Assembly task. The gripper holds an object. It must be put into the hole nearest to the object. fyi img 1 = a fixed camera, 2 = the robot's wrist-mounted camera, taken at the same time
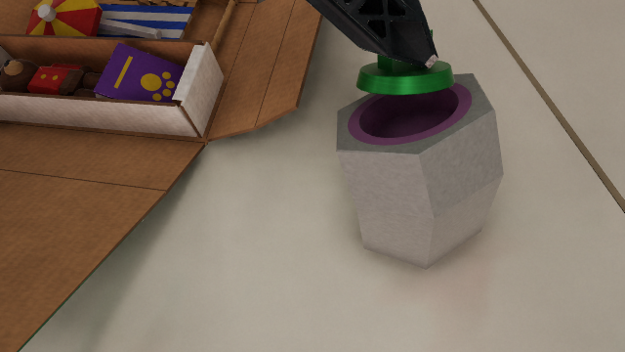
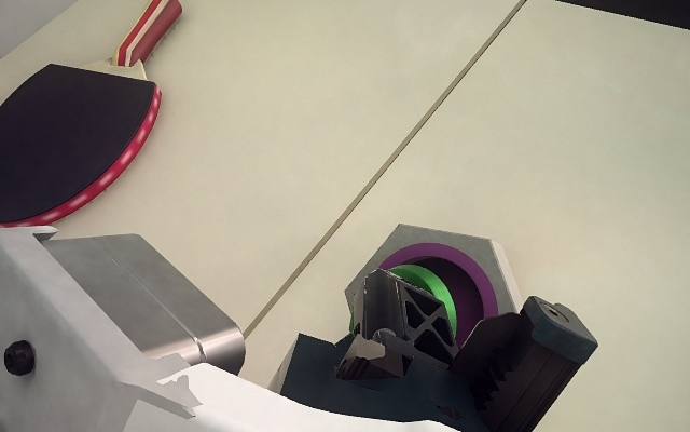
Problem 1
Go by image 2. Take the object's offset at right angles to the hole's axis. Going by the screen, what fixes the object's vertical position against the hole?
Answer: Bring it higher

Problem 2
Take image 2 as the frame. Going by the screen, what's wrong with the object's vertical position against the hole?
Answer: It's low

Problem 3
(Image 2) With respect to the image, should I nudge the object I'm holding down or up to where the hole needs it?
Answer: up

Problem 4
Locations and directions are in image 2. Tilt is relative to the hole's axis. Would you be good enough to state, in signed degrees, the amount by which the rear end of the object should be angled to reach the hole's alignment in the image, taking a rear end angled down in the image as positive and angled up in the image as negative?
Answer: +4°

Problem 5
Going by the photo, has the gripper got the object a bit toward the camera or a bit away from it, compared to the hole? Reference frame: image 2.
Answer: A bit away from the camera, 5.2 mm.

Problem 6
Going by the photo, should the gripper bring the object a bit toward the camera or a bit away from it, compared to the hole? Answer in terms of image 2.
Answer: A bit toward the camera, 5.2 mm.

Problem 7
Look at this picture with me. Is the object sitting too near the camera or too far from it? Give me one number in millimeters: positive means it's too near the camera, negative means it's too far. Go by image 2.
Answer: -5.2 mm

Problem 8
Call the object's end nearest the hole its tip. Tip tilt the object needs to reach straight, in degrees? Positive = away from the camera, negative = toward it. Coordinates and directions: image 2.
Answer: +17°
